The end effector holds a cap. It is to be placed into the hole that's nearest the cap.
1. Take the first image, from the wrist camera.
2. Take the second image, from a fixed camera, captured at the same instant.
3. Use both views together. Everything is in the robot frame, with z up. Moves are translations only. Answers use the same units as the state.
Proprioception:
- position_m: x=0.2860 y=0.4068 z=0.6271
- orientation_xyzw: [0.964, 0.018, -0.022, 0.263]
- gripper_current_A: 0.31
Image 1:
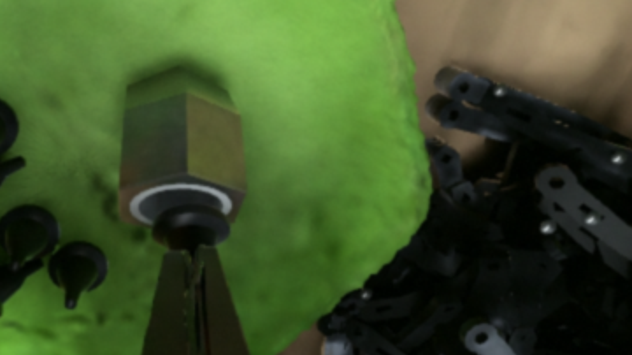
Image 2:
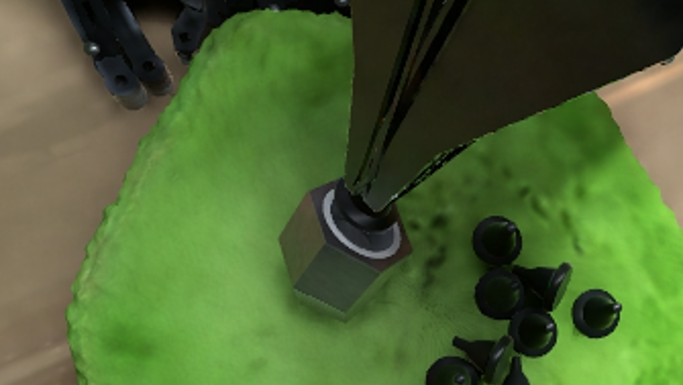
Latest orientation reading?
[0.964, 0.018, -0.022, 0.263]

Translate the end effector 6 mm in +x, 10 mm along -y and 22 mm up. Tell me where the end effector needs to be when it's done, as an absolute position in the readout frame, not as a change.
x=0.2920 y=0.3968 z=0.6491
